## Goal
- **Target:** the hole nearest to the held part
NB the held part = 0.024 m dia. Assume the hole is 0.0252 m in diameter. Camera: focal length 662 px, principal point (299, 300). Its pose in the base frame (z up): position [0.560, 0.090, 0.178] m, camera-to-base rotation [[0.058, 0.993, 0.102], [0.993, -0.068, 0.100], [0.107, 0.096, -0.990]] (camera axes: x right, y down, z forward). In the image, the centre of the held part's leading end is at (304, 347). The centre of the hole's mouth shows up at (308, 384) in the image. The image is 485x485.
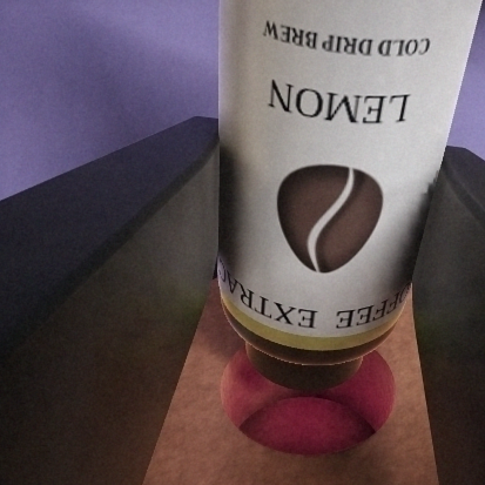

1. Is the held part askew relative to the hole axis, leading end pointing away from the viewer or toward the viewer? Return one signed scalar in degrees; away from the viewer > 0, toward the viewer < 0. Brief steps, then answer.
Leading end at (304, 347)
30 mm back along its center line: (329, 147)
If it were straight, that would be at (309, 143)
The difference has a component of 2.5 px toward the viewer
At about 4.16 px/mm, that's 2.5 / 4.16 = 0.6 mm
Its rear end leans asin(0.6 / 30) = 1° that way, so its leading end points away from the viewer
=> +1
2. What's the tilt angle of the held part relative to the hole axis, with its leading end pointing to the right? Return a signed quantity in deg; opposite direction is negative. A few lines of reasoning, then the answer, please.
Leading end at (304, 347)
30 mm back along its center line: (329, 147)
If it were straight, that would be at (309, 143)
The difference has a component of 20.8 px to the right
At about 9.29 px/mm, that's 20.8 / 9.29 = 2.2 mm
Its rear end leans asin(2.2 / 30) = 4° that way, so its leading end points to the left
=> -4
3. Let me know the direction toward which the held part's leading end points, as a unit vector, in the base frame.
[0.82, -0.07, -0.57]
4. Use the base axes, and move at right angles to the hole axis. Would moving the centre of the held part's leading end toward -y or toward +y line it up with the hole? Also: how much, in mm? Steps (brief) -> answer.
Move to the right ≈ 0.6 mm, along [0.08, 0.99, 0.12]
Move away from the viewer ≈ 0.0 mm, along [-0.54, 0.15, -0.83]
y: 0.6 × 0.99 + 0.0 × 0.15 = 0.6 mm
=> +y, 0.6 mm
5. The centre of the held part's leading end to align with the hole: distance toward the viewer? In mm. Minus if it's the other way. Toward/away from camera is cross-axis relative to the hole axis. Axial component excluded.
0.0
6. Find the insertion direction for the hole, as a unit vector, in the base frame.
[0.83, 0.00, -0.55]
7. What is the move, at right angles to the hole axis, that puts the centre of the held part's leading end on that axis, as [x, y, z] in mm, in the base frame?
[0.1, 0.6, 0.1]
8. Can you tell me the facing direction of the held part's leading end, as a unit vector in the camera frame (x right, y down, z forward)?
[-0.08, 0.76, 0.64]
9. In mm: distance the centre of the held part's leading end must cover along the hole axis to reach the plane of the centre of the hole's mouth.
7.2 mm
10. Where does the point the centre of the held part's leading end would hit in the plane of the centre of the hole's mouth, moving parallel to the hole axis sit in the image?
(304, 383)
